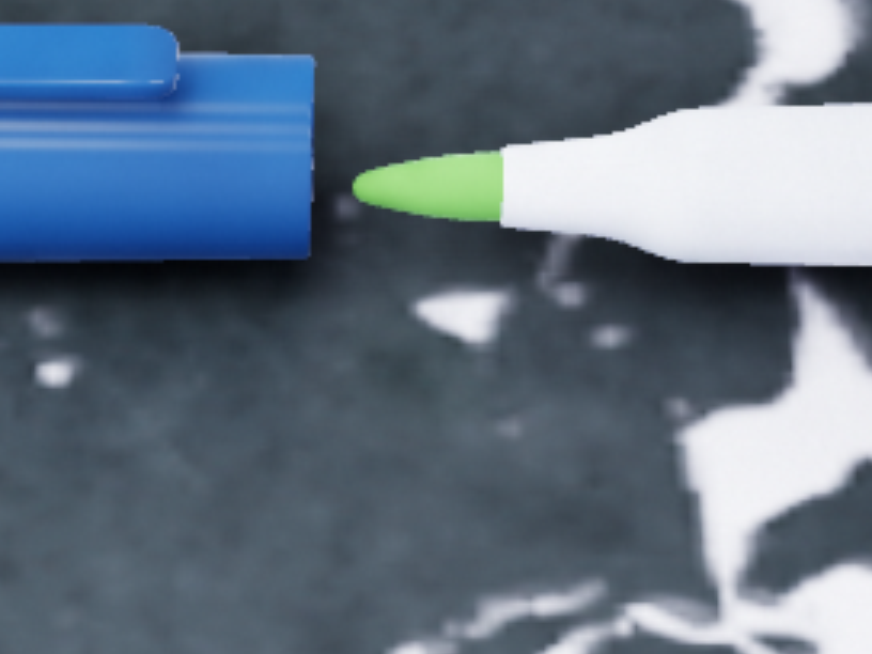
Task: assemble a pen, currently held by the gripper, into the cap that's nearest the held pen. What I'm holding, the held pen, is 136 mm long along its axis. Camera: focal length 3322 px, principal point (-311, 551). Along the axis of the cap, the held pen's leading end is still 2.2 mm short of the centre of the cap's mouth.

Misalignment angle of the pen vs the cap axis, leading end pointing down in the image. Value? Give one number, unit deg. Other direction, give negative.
0.5
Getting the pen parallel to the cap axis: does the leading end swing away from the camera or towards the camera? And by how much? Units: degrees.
0.4° away
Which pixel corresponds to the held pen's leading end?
(352, 187)
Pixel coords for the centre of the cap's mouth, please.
(311, 157)
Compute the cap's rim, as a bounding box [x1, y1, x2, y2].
[309, 70, 313, 244]
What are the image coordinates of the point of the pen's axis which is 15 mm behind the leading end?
(646, 185)
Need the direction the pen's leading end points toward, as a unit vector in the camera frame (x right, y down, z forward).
[-0.98, -0.01, 0.17]
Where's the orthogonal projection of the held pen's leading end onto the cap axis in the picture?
(353, 157)
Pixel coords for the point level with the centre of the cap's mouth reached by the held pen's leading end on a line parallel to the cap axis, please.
(311, 187)
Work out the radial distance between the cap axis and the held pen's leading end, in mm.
3
